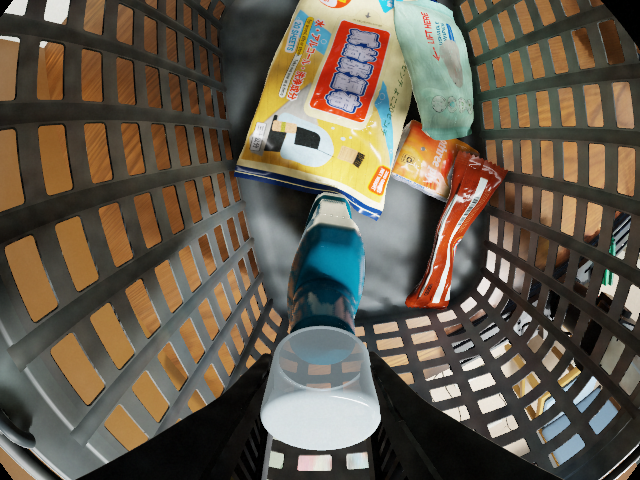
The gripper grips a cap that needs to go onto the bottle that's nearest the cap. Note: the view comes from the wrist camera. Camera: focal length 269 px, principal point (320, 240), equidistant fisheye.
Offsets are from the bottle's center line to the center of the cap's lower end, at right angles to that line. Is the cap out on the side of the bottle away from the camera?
No
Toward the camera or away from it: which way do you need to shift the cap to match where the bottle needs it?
Away
